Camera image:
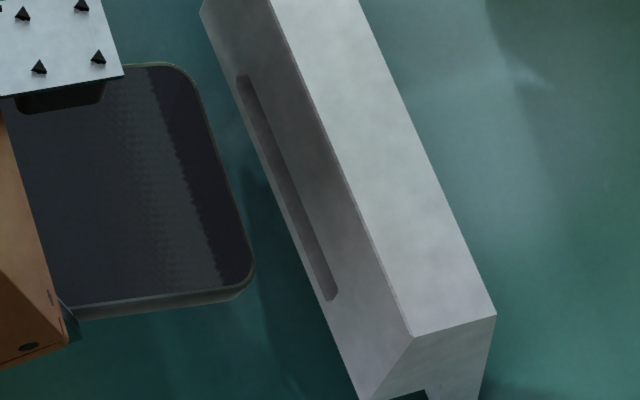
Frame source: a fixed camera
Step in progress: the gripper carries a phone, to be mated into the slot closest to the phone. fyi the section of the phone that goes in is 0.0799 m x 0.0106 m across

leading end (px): [220, 177]
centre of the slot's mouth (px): [285, 183]
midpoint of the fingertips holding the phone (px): [0, 204]
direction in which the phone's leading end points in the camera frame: [0.85, -0.10, 0.52]
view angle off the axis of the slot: 68°
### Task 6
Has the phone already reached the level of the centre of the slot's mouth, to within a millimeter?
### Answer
no
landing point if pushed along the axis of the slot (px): [271, 165]
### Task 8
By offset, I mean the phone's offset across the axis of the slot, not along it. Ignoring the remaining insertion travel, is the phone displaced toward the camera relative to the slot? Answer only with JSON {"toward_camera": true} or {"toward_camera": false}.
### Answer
{"toward_camera": false}
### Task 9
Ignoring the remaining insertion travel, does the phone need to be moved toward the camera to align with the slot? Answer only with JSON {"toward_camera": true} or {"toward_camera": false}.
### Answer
{"toward_camera": true}
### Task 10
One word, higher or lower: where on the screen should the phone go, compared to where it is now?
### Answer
lower
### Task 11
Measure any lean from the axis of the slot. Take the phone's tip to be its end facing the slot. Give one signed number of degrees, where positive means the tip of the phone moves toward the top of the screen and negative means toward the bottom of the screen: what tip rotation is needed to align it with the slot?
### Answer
7
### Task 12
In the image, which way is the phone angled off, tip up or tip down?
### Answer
Tip down
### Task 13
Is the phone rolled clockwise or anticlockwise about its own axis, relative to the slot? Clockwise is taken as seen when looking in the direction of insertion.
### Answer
clockwise
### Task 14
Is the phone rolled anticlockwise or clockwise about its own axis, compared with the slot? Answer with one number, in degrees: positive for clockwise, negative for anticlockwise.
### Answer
2
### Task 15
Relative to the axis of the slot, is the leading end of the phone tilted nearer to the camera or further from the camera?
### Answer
further
